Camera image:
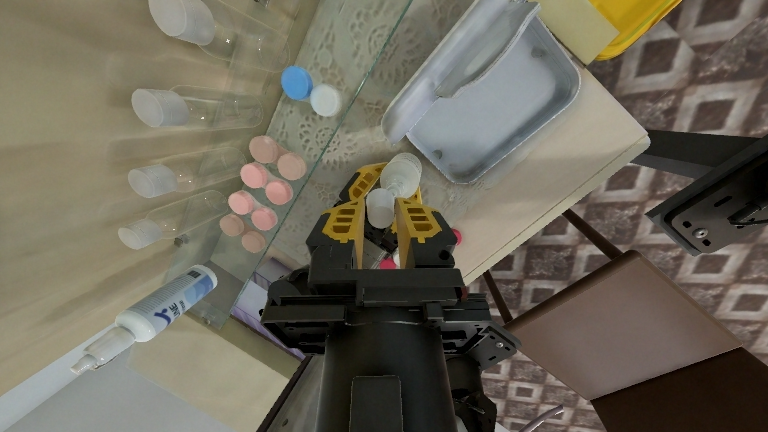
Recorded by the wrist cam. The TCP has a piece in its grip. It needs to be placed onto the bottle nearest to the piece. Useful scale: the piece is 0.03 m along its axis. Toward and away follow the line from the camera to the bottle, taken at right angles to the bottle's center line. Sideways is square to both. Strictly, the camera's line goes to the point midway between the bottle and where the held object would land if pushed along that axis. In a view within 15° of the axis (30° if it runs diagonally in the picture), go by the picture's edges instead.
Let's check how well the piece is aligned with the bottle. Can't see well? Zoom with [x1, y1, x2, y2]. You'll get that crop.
[320, 160, 420, 260]
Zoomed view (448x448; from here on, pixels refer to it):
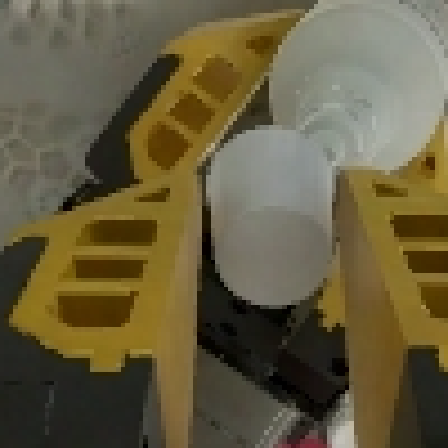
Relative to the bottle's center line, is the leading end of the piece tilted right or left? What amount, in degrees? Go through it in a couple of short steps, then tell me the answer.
Leading end at (270, 184)
30 mm back along its center line: (273, 258)
If it were straight, that would be at (235, 245)
The difference has a component of 39.4 px right
At about 5.87 px/mm, that's 39.4 / 5.87 = 6.7 mm
Its rear end leans asin(6.7 / 30) = 13° that way, so its leading end points left
=> left, 13°
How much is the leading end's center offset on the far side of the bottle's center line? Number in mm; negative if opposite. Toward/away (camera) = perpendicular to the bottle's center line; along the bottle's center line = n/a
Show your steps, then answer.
Leading end at (270, 184), bottle at (322, 156)
Gap along the axis ≈ 13.7 mm
Pushed straight on, it lands at (283, 162)
Its miss has a component of 22.8 px away from the camera
Scale that way ≈ 4.51 px/mm
Offset = 22.8 / 4.51 = 5.1 mm
=> 5.1
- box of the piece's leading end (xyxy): [207, 126, 333, 240]
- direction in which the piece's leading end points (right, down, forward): [-0.03, -0.48, 0.88]
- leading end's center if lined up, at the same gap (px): (311, 179)
